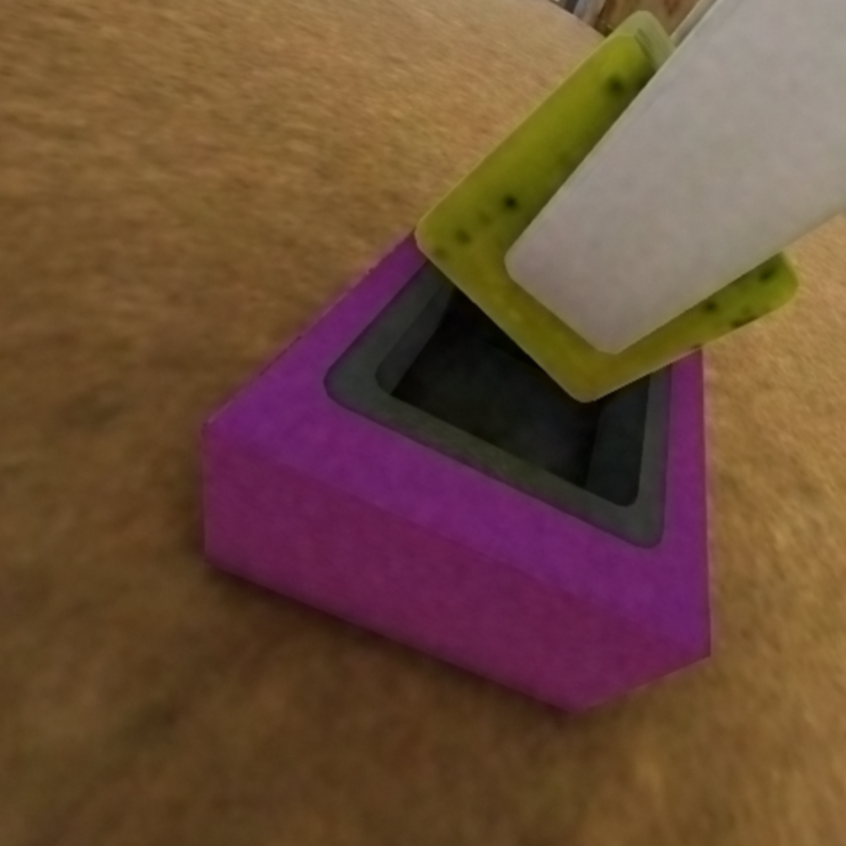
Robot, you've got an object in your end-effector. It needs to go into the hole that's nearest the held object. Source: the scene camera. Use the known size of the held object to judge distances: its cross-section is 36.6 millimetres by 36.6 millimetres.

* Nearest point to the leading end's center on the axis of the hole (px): [562, 327]
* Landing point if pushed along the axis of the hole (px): [512, 305]
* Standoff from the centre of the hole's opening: 7.7 mm

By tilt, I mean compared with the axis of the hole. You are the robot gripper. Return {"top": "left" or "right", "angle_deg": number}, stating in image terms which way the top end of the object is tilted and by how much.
{"top": "right", "angle_deg": 22}

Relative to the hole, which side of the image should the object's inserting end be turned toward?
Right
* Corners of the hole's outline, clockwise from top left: [474, 243], [653, 341], [636, 514], [364, 382]

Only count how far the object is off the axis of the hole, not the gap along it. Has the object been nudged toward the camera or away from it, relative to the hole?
Away from it

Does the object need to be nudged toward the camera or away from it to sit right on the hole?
Toward it

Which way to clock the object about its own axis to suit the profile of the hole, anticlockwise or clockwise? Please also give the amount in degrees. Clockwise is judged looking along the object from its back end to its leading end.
Clockwise, 1°

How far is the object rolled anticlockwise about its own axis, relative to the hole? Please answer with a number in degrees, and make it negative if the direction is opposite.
1
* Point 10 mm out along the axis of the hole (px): [568, 317]
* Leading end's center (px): [528, 274]
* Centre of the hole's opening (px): [542, 357]
